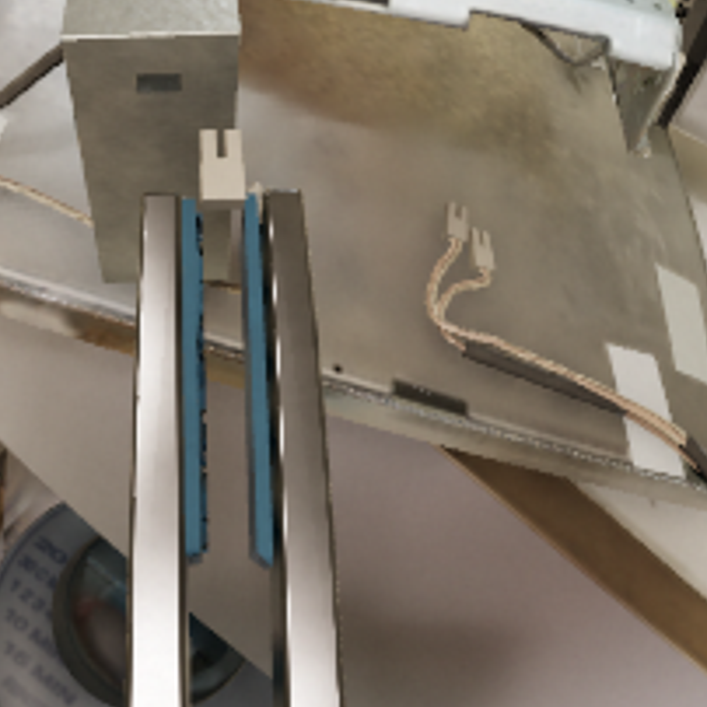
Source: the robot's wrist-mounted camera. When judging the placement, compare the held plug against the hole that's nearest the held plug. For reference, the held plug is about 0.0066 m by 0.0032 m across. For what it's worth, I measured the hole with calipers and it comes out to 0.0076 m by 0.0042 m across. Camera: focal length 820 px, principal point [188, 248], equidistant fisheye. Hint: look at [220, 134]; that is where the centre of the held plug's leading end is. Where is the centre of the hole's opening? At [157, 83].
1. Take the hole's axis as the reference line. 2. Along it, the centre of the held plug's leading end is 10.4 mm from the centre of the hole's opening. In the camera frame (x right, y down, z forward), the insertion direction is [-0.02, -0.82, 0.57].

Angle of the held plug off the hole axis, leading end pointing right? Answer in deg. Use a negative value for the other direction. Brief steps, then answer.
Leading end at [220, 134]
10 mm back along its center line: [223, 187]
If it were straight, that would be at [223, 183]
The difference has a component of 0.4 px left
At about 6.64 px/mm, that's 0.4 / 6.64 = 0.1 mm
Its tail end leans asin(0.1 / 10) = 1° that way, so its leading end points right
Final answer: +1
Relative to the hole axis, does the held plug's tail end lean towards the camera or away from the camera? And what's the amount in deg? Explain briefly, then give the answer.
If it were straight, the held plug would be seen about 47° from end-on
It's seen about 53° from end-on
Its tail end leans 53 - 47 = 6° away from the camera, so its leading end points towards the camera
Final answer: away, 6 deg
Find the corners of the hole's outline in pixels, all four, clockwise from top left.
[133, 75], [180, 73], [180, 91], [135, 93]
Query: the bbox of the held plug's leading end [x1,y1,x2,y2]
[200, 128, 240, 141]
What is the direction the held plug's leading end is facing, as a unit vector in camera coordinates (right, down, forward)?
[-0.02, -0.87, 0.49]
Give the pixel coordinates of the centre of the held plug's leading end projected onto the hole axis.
[157, 129]
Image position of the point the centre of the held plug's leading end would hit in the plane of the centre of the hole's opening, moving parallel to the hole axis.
[217, 89]
